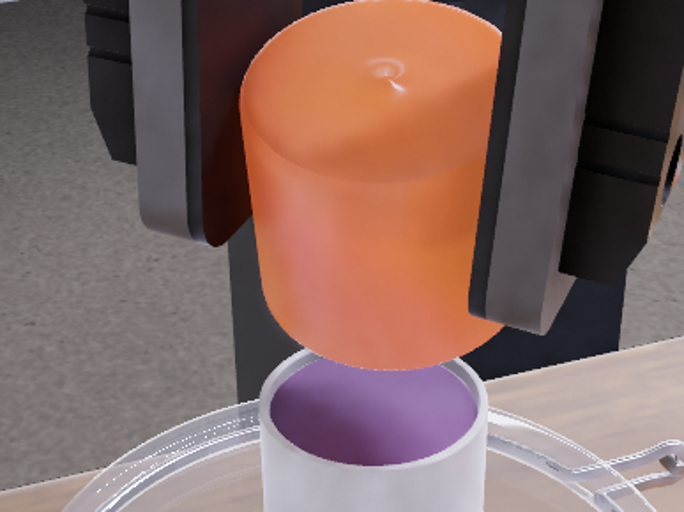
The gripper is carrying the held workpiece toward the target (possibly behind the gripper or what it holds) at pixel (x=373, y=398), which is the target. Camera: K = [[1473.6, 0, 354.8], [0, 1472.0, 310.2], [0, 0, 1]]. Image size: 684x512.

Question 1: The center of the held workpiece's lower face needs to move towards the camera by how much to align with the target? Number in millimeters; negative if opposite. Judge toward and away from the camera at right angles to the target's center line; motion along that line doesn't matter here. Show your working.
Leading end at (393, 269), target at (373, 398)
Gap along the axis ≈ 16.6 mm
Pushed straight on, it lands at (392, 399)
Its miss has a component of 1.2 px closer to the camera
Scale that way ≈ 5.46 px/mm
Offset = 1.2 / 5.46 = 0.2 mm
Answer: -0.2

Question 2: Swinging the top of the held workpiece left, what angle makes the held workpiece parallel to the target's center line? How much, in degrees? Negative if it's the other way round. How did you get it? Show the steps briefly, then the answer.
Leading end at (393, 269)
20 mm back along its center line: (387, 121)
If it were straight, that would be at (395, 90)
The difference has a component of 7.8 px left
At about 10.65 px/mm, that's 7.8 / 10.65 = 0.7 mm
Its top leans asin(0.7 / 20) = 2° that way, so its leading end points right
Answer: -2

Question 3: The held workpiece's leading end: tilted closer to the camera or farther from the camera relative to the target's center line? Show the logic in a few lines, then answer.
If it were straight, the held workpiece would be seen about 59° from end-on
It's seen about 43° from end-on
Its top leans 59 - 43 = 16° closer to the camera, so its leading end points farther from the camera
Answer: farther
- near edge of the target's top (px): (372, 471)
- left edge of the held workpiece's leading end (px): (261, 272)
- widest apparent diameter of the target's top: 229 px
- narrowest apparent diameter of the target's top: 137 px
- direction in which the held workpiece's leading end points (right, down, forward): [0.05, 0.66, 0.75]
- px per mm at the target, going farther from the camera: 5.5
